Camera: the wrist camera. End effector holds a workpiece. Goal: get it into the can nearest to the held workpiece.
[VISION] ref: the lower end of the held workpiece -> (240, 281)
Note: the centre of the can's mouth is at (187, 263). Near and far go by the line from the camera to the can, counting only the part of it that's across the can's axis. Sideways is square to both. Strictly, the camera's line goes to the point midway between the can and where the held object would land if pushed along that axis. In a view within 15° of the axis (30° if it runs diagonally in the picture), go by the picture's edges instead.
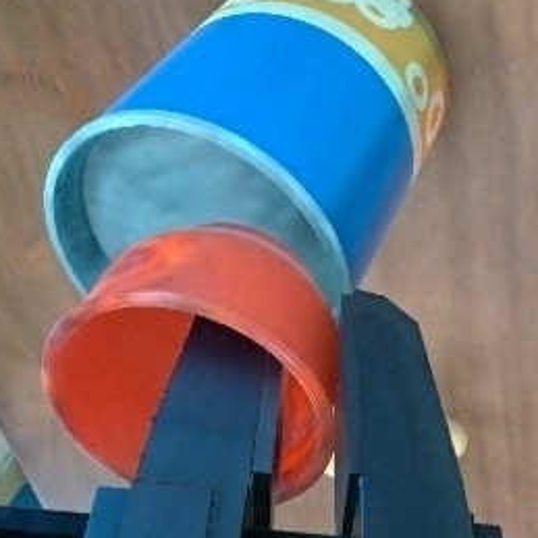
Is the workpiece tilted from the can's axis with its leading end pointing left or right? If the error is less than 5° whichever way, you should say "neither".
Left
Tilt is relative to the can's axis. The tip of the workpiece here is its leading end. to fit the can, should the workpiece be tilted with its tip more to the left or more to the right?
right
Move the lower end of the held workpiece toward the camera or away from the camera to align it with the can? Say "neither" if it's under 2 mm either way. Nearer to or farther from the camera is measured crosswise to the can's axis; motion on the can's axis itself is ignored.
Away
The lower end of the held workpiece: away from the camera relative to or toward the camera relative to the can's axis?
Toward
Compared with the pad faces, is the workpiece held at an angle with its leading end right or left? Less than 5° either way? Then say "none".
Right
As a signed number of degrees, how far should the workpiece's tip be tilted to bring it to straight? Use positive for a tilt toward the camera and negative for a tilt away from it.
+5°
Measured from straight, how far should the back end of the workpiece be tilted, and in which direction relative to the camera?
5°, away from the camera
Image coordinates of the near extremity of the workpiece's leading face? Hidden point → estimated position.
(276, 231)
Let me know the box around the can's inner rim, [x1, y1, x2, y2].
[52, 127, 333, 378]
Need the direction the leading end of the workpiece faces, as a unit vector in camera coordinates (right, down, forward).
[0.24, -0.55, 0.80]
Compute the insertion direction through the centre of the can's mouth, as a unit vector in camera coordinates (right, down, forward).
[0.38, -0.54, 0.75]
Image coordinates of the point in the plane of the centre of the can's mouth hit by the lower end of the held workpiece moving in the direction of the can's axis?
(248, 270)
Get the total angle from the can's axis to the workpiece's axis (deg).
9
